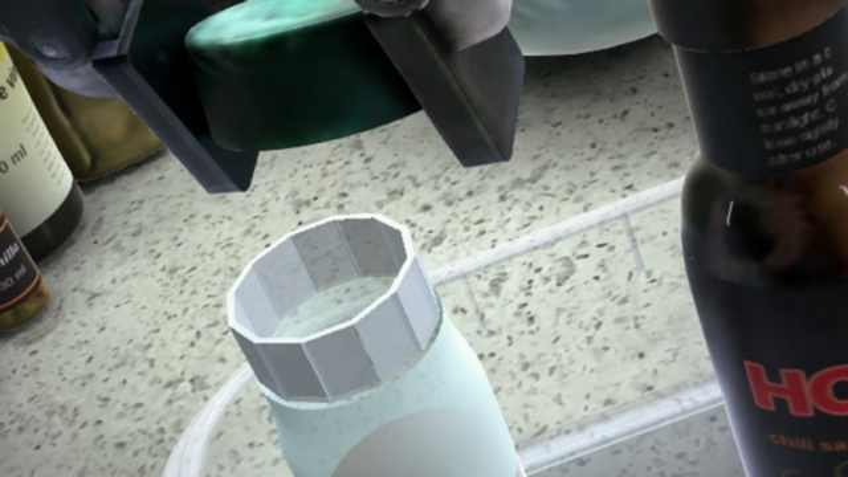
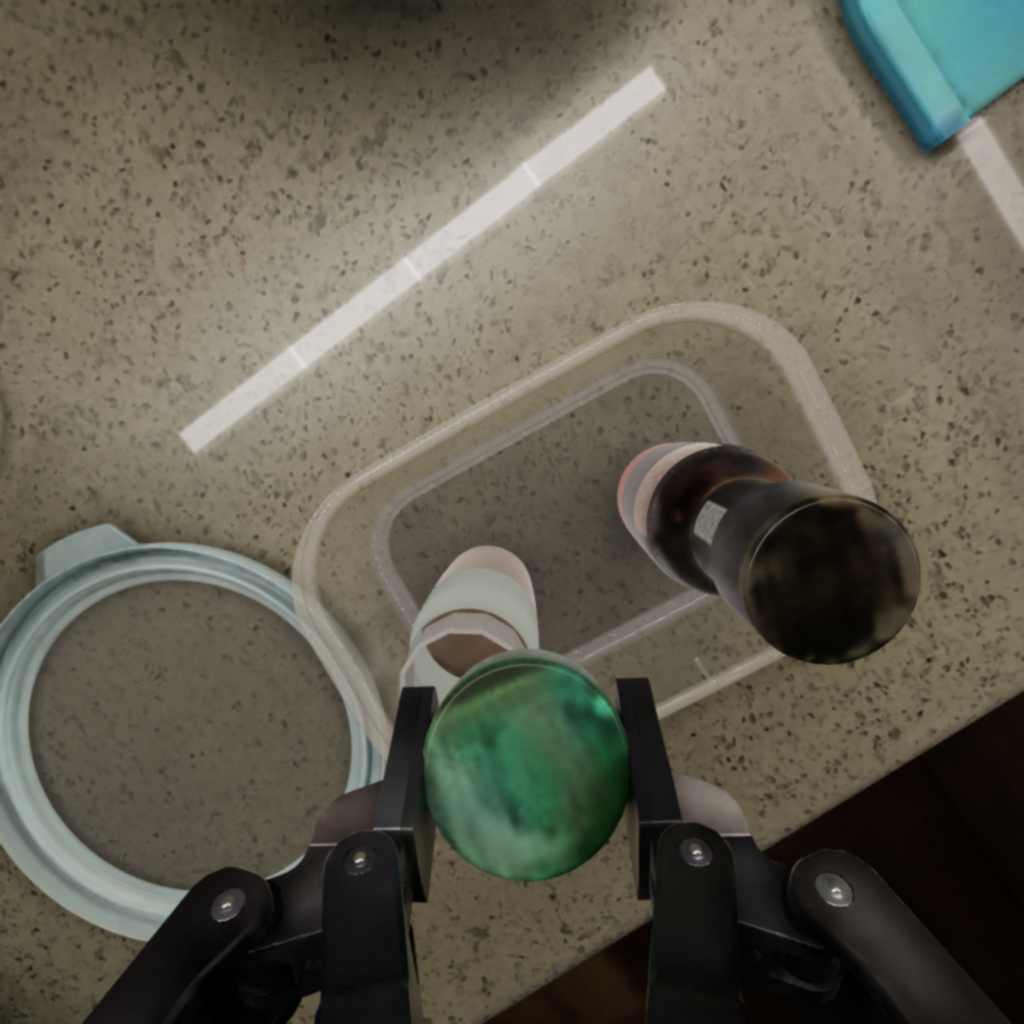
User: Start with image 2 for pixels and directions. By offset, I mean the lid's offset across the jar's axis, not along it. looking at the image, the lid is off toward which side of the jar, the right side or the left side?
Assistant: the right side
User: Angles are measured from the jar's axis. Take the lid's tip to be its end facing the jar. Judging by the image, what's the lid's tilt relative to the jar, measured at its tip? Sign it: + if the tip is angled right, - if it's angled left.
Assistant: 3°
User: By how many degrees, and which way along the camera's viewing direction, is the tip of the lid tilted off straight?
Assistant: 15° away from the camera
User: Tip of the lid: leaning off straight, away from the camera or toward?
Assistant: Away
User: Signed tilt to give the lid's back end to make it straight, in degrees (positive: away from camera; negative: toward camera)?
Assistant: +15°
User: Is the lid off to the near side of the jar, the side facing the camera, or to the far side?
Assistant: near
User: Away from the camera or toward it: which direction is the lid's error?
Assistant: Toward the camera.
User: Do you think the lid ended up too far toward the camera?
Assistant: Yes
